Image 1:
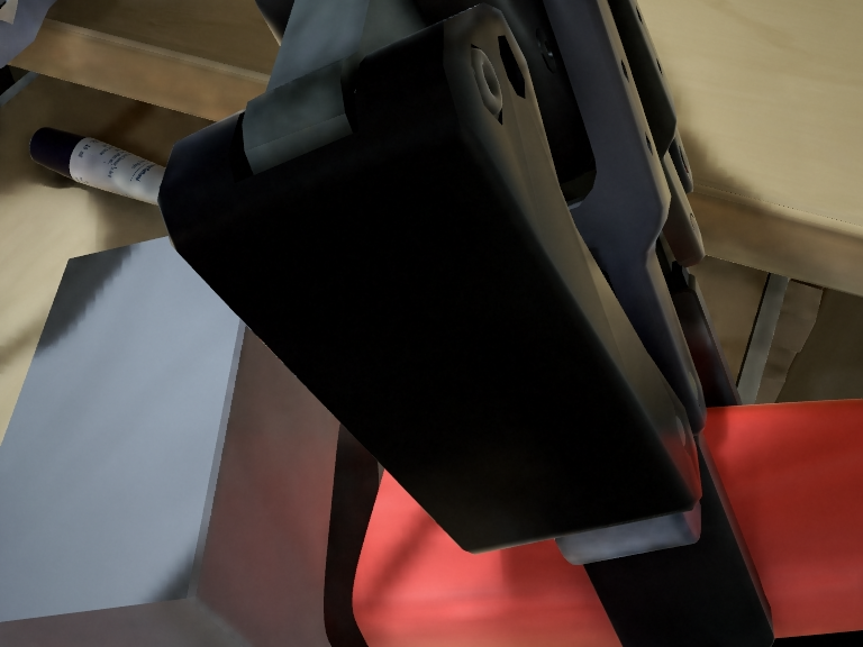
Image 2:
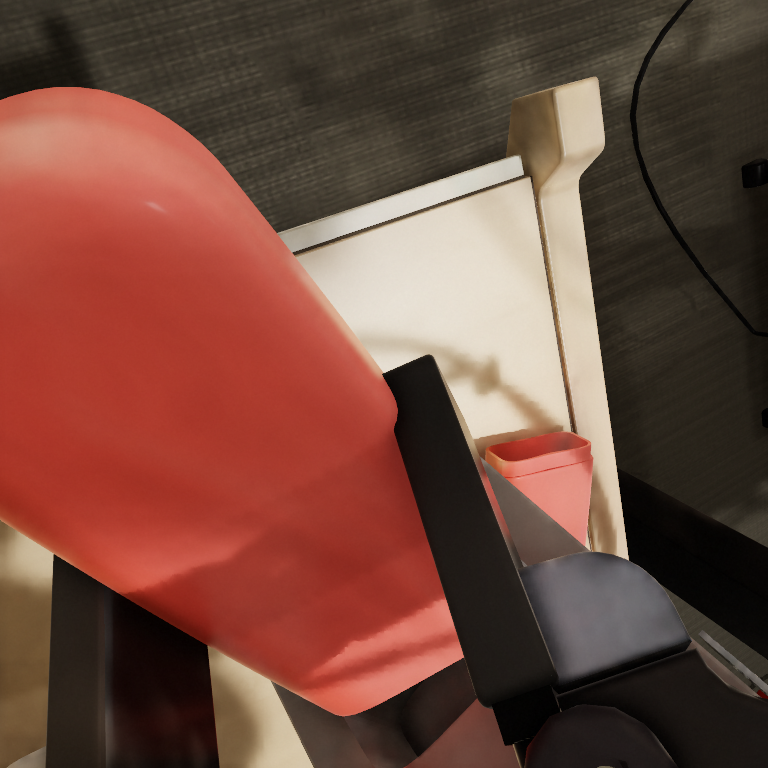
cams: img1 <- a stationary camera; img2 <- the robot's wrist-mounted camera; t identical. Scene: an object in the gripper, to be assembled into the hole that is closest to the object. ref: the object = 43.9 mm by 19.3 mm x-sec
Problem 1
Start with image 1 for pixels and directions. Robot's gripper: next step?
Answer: Tilt the object's tail end 3° toward the top of the picture and 3° further from the camera, pivoting on its leading end. Twist it 14° anticlockwise, as seen from its tail end. Move the object 1.9 mm toward the top of the picture and 4.0 mm nearer to the camera. Then slide it straight in.
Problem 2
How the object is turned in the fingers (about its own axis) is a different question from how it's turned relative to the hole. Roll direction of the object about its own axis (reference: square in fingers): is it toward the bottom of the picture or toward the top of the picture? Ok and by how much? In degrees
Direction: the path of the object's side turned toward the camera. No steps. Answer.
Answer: 9° down
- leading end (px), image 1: (389, 539)
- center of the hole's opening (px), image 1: (354, 533)
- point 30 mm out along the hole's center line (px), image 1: (515, 511)
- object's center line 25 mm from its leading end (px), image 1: (522, 529)
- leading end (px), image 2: (417, 626)
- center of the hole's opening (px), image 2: (442, 649)
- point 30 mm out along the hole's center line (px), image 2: (372, 603)
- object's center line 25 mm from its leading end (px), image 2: (365, 578)
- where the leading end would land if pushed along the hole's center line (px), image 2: (427, 633)
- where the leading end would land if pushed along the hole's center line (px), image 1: (362, 542)
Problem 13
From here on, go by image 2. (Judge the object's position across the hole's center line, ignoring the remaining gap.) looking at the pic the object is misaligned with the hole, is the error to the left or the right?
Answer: to the left
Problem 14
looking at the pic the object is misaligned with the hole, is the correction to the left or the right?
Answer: to the right
